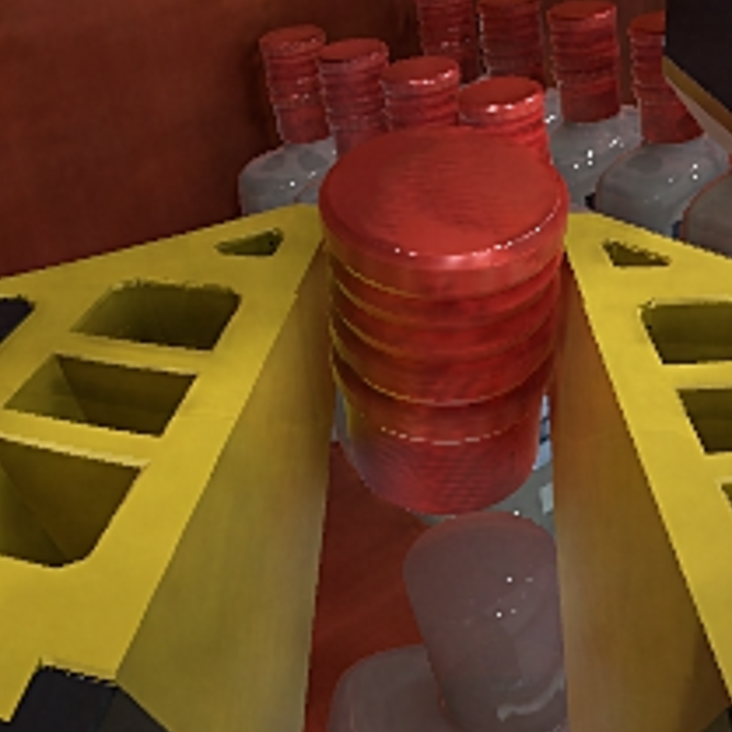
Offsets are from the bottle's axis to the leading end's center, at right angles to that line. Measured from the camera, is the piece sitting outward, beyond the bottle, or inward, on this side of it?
Outward
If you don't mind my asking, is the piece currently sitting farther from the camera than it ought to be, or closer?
farther
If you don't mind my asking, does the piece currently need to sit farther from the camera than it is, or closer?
closer
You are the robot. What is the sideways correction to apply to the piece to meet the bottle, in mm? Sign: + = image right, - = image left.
+1.2 mm
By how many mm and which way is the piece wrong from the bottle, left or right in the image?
1.2 mm left
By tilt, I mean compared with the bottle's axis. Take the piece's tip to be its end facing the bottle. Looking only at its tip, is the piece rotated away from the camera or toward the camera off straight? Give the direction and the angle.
Away from the camera, 9°
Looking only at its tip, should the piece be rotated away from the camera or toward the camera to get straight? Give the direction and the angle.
Toward the camera, 9°
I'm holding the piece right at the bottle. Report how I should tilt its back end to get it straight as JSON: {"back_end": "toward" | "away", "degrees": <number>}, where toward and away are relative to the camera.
{"back_end": "away", "degrees": 9}
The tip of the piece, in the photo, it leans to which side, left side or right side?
left
